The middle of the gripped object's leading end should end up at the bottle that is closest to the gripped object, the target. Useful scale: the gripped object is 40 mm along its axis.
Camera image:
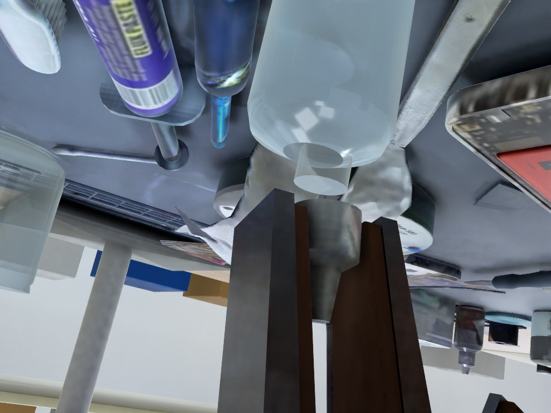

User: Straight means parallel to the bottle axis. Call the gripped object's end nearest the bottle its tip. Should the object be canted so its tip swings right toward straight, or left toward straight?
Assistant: Right
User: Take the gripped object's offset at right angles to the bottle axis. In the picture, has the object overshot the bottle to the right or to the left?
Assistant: It has overshot to the right.
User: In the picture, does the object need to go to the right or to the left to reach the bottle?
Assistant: It needs to go to the left.
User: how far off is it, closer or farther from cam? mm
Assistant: farther, 4 mm
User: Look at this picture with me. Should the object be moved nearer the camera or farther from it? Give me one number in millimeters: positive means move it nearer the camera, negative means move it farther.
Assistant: +4 mm
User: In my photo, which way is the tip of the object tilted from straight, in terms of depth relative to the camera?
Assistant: Away from the camera
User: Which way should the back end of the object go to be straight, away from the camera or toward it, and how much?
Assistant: Away from the camera, 3.8 degrees.
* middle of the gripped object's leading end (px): (326, 211)
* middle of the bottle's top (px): (320, 186)
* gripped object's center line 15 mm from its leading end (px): (319, 293)
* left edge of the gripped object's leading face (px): (290, 208)
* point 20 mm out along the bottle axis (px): (300, 297)
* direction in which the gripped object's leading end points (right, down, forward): [0.11, -0.93, 0.35]
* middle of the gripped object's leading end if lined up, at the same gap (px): (317, 204)
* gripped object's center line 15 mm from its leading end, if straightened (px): (312, 293)
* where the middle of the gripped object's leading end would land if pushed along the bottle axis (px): (329, 194)
